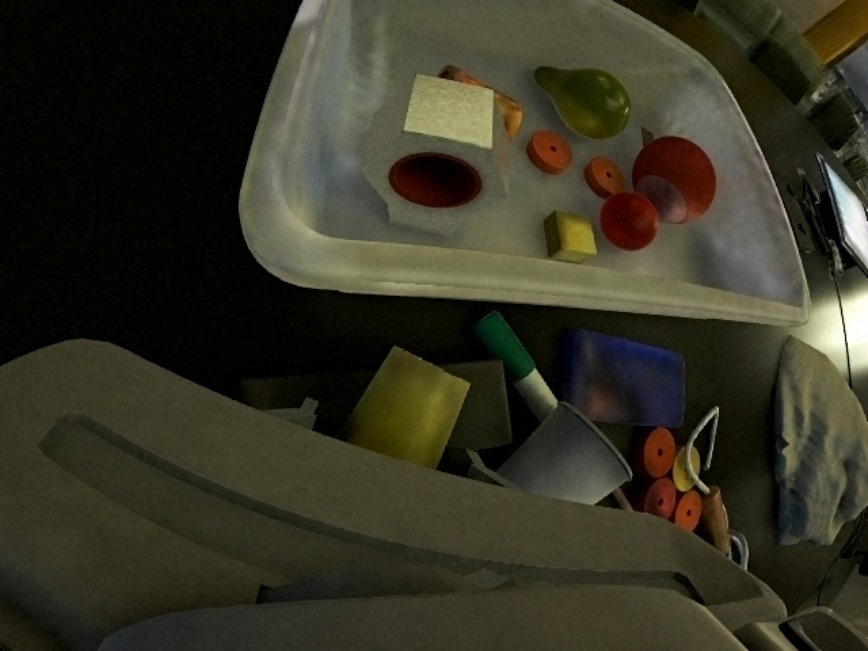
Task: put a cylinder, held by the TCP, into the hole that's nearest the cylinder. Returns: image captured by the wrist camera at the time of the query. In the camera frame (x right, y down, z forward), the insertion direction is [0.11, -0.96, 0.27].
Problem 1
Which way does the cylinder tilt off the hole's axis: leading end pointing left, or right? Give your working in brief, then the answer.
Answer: Leading end at (432, 364)
30 mm back along its center line: (396, 434)
If it were straight, that would be at (423, 444)
The difference has a component of 27.7 px left
At about 2.69 px/mm, that's 27.7 / 2.69 = 10.3 mm
Its tail end leans asin(10.3 / 30) = 20° that way, so its leading end points right
So: Right

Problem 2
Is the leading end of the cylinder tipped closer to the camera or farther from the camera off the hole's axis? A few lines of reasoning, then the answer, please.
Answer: If it were straight, the cylinder would be seen about 80° from end-on
It's seen about 91° from end-on
Its tail end leans 91 - 80 = 11° farther from the camera, so its leading end points closer to the camera
So: Closer

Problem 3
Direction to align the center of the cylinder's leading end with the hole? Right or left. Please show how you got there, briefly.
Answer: Leading end at (432, 364), hole at (434, 182)
Gap along the axis ≈ 86.5 mm
Pushed straight in, it lands at (452, 176)
Its miss has a component of 16.7 px right
Scale that way ≈ 2.16 px/mm
Offset = 16.7 / 2.16 = 7.7 mm
So: Left

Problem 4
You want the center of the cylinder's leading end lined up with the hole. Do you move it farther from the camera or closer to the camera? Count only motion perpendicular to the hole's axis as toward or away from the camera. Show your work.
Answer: Leading end at (432, 364), hole at (434, 182)
Gap along the axis ≈ 86.5 mm
Pushed straight in, it lands at (452, 176)
Its miss has a component of 8.4 px closer to the camera
Scale that way ≈ 1.27 px/mm
Offset = 8.4 / 1.27 = 6.6 mm
So: Farther
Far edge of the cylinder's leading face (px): (433, 364)
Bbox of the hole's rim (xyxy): [393, 156, 476, 205]
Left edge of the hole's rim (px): (393, 178)
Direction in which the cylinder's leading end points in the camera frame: [0.45, -0.89, 0.08]
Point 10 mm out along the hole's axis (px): (432, 199)
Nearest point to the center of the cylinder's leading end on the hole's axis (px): (411, 365)
